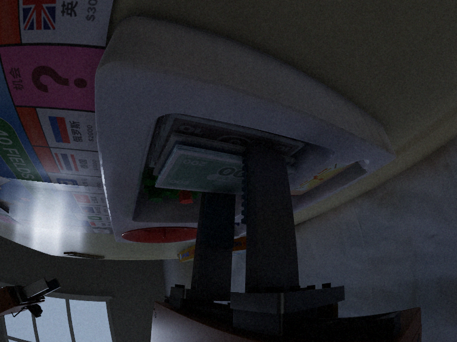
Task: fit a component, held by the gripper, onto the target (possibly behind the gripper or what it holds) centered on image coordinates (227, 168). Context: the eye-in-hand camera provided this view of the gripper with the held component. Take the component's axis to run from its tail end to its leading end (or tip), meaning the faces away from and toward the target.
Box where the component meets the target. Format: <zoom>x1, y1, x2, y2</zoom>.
<zoom>80, 60, 330, 310</zoom>
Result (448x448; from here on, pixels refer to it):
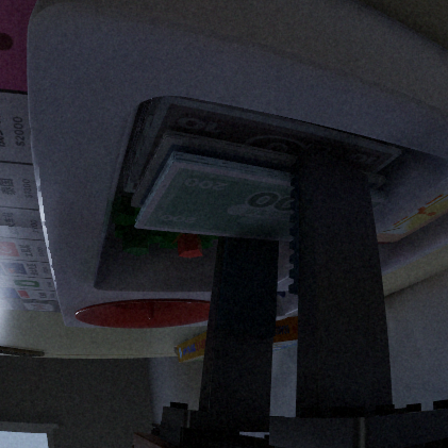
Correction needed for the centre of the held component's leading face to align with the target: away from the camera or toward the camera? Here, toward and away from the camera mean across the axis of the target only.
Toward
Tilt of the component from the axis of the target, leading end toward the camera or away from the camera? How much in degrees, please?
Away, 1°
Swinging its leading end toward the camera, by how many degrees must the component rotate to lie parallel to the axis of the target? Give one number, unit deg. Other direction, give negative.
+1
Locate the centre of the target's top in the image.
(264, 193)
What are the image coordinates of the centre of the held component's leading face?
(267, 205)
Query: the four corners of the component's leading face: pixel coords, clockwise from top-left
(173, 149), (388, 192), (320, 236), (134, 219)
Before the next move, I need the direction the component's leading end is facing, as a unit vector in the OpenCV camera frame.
[-0.16, -0.88, 0.46]
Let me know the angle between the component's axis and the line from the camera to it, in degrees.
64°
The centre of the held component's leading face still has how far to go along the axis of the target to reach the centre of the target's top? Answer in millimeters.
2.9 mm
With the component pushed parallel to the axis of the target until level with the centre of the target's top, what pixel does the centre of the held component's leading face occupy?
(266, 198)
